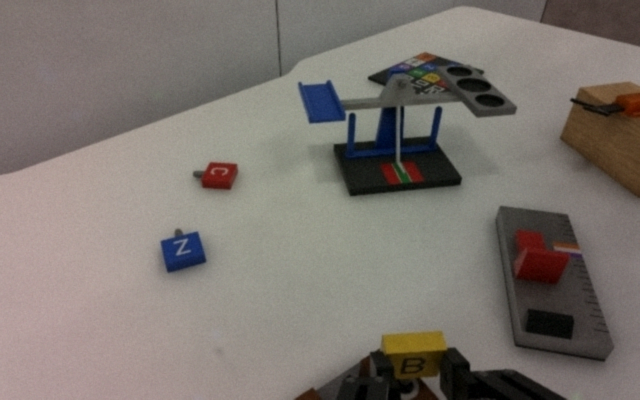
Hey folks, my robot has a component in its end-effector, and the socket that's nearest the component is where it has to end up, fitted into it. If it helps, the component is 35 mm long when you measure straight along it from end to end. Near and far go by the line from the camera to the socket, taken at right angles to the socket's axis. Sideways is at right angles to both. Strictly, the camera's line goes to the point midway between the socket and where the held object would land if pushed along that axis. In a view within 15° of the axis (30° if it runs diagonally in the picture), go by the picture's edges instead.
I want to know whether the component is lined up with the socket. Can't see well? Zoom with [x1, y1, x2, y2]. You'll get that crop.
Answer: [340, 300, 440, 400]
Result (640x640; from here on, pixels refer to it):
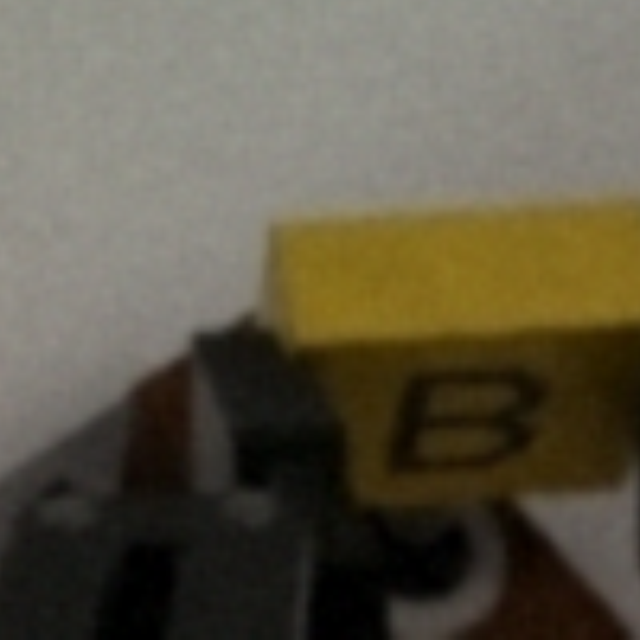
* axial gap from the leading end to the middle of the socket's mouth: 1 mm
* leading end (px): [413, 514]
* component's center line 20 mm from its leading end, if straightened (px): [449, 362]
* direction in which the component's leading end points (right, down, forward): [0.01, 0.74, 0.68]
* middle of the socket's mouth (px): [410, 547]
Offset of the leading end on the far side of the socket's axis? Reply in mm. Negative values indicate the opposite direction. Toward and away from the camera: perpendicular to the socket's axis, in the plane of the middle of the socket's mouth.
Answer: +2
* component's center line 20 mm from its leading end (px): [447, 381]
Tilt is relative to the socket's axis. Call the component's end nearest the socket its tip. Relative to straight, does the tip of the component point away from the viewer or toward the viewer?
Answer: away
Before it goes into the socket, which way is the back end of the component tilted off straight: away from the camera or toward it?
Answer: The back end is tilted 4° toward the camera.
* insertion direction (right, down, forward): [-0.01, 0.78, 0.62]
